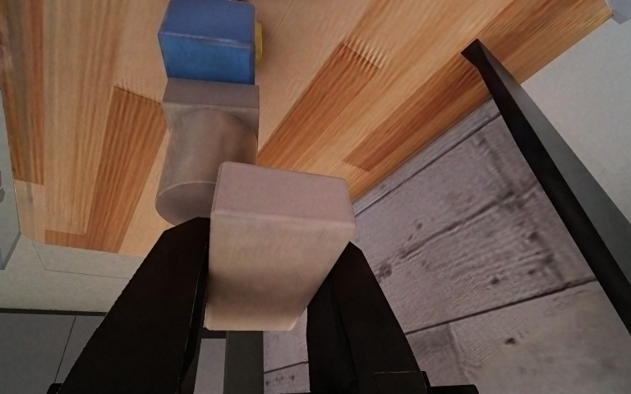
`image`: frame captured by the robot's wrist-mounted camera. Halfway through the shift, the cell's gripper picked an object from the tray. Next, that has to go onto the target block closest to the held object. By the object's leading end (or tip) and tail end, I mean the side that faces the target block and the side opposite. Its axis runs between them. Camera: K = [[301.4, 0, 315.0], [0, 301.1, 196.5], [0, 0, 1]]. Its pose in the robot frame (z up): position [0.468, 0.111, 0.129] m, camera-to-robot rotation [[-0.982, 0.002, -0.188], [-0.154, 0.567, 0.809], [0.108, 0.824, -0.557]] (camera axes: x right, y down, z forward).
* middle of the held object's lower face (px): (266, 241)
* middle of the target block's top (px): (208, 211)
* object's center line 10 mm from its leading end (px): (265, 272)
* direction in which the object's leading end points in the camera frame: [-0.08, -0.75, 0.66]
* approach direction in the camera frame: [-0.11, -0.82, 0.56]
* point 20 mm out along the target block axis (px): (201, 275)

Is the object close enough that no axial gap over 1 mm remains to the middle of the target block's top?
no
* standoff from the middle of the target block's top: 10.7 mm
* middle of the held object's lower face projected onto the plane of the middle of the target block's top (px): (265, 210)
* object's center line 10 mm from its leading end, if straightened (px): (266, 274)

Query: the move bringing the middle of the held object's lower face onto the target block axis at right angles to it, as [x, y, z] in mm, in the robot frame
[17.2, -0.1, 0.0]

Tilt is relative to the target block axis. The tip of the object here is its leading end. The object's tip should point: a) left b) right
a

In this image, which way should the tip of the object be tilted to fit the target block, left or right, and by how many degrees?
Left, 3 degrees

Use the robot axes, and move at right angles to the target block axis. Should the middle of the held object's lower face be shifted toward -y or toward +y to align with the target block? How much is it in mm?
0.1 mm -y

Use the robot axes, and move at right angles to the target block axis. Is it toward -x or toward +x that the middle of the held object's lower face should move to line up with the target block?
+x

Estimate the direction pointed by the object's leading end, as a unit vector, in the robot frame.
[-0.04, 0.12, -0.99]

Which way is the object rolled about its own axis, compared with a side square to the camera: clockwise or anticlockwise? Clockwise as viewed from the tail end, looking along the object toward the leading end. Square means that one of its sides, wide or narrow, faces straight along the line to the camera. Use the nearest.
clockwise

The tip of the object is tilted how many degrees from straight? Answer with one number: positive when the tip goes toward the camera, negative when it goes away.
-7°
